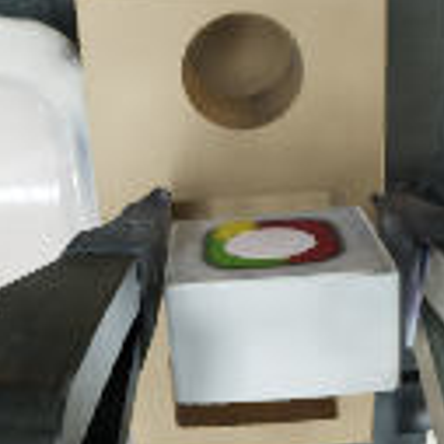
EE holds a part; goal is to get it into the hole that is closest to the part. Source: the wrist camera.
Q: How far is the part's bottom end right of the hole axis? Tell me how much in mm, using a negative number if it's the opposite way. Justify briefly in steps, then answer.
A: Leading end at (269,262), hole at (250,247)
Gap along the axis ≈ 11.4 mm
Pushed straight in, it lands at (265,235)
Its miss has a component of 16.5 px right
Scale that way ≈ 4.69 px/mm
Offset = 16.5 / 4.69 = 3.5 mm
So: 3.5
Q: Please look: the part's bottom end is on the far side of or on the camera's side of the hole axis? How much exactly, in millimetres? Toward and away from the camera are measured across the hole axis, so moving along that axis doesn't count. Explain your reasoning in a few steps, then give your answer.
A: Leading end at (269,262), hole at (250,247)
Gap along the axis ≈ 11.4 mm
Pushed straight in, it lands at (265,235)
Its miss has a component of 10.3 px towards the camera
Scale that way ≈ 4.07 px/mm
Offset = 10.3 / 4.07 = 2.5 mm
So: 2.5 mm to the camera's side
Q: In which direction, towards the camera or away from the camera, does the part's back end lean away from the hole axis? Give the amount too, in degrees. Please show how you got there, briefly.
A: If it were straight, the part would be seen about 30° from end-on
It's seen about 21° from end-on
Its back end leans 30 - 21 = 9° towards the camera, so its leading end points away from the camera
So: 9° towards
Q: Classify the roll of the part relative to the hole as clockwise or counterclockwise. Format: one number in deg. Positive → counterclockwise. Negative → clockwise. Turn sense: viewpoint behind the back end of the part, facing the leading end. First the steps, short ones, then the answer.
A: Across its leading end, its midline runs from (175,268) to (362,253)
Matched to the hole, that would run from (175,266) to (362,255)
So it's rolled about 1° counterclockwise
So: 1
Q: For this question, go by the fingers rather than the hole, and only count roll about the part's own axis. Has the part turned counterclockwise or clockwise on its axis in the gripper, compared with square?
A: Counterclockwise
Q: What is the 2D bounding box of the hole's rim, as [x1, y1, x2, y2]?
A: [151, 190, 344, 299]
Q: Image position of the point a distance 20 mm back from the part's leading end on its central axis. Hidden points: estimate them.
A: (276,302)
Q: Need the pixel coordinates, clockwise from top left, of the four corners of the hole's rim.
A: (151,201), (344,190), (343,288), (161,299)
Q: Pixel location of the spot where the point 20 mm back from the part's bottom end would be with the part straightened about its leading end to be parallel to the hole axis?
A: (277,317)
